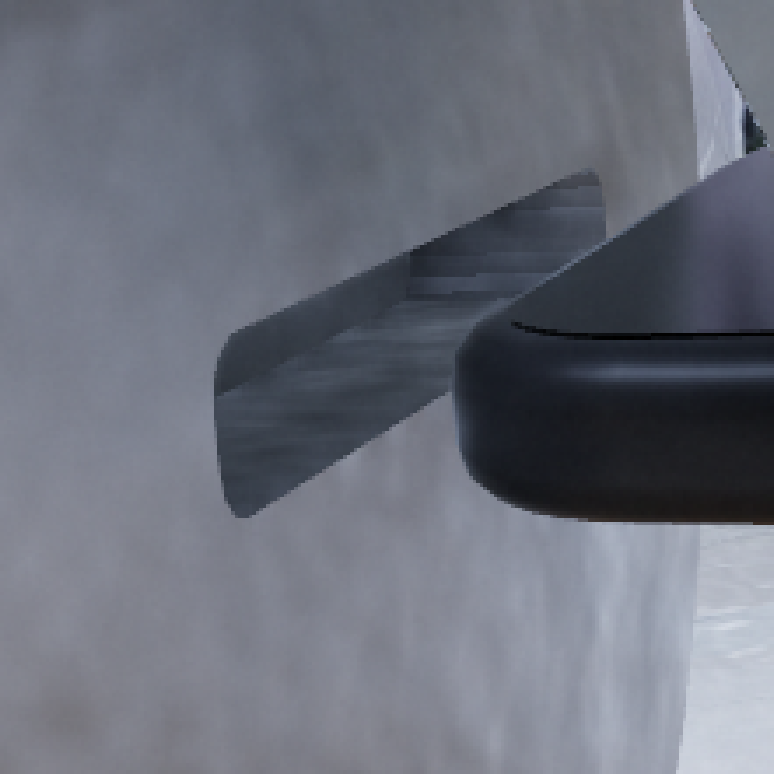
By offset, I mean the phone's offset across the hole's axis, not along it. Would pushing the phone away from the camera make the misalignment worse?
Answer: No
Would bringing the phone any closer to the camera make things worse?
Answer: Yes
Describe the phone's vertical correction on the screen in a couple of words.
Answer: Move it down
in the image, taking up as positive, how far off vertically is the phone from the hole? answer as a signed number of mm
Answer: +1 mm
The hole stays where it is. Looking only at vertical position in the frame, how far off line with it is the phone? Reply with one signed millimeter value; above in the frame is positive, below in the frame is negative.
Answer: +1 mm
